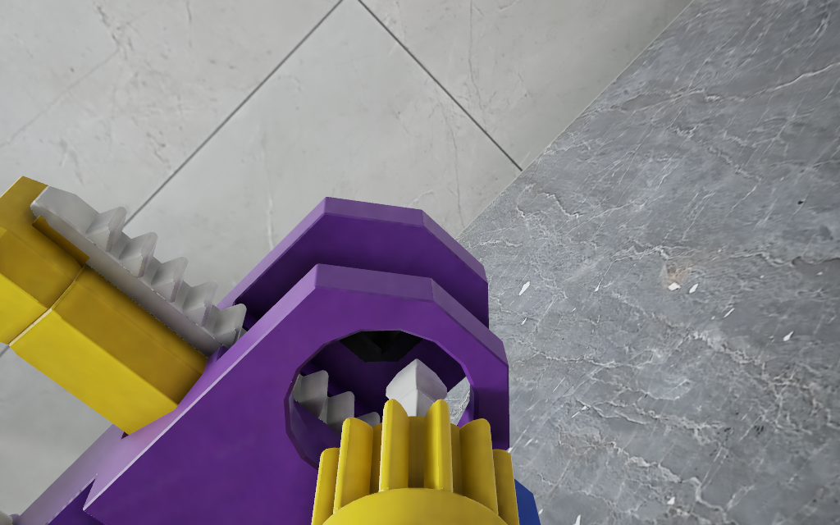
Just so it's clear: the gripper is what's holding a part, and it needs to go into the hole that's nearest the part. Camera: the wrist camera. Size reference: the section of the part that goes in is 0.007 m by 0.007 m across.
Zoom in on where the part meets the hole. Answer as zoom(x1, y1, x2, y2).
zoom(210, 140, 530, 460)
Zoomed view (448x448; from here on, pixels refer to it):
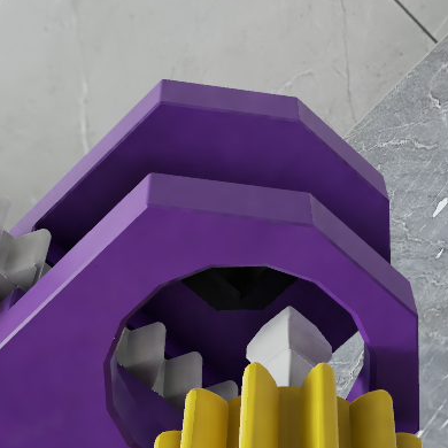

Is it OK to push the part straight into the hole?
Not yet. Swing the part's back end 3° right and 5° toward the camera, pivoting on its leading end. Move the part 5.7 mm left and 1.7 mm away from the camera. Then slide it straight in.

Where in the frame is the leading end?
[289, 326]

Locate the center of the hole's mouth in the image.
[238, 258]

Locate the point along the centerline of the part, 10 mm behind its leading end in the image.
[289, 383]

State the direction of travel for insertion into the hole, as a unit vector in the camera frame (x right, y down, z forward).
[-0.05, -0.43, 0.90]

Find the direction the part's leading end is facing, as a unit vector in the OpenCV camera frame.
[0.00, -0.51, 0.86]

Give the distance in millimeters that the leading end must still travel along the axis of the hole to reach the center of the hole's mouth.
19.6 mm

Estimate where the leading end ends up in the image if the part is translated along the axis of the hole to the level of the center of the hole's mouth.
[282, 244]

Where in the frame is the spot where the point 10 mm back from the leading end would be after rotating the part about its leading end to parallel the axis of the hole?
[293, 375]
